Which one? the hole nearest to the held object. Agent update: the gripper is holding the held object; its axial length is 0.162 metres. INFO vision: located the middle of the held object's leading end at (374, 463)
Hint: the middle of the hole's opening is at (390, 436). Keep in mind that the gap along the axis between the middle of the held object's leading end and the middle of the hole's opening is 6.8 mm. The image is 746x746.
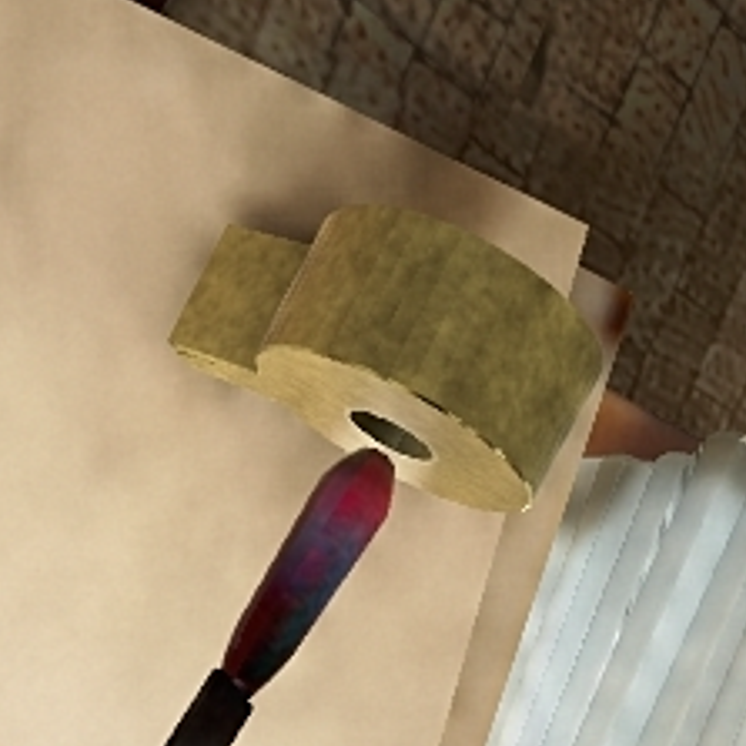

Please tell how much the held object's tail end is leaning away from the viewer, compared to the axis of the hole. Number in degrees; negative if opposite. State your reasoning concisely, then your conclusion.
If it were straight, the held object would be seen about 77° from end-on
It's seen about 54° from end-on
Its tail end leans 77 - 54 = 23° toward the viewer, so its leading end points away from the viewer
So: -23

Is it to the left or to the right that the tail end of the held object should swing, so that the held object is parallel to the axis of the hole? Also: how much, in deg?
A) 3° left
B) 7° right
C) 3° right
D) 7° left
C

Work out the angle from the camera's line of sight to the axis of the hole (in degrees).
76°

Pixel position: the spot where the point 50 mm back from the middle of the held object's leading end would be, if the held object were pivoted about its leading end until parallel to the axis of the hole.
(265, 671)

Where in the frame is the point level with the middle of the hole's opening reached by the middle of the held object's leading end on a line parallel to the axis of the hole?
(389, 435)
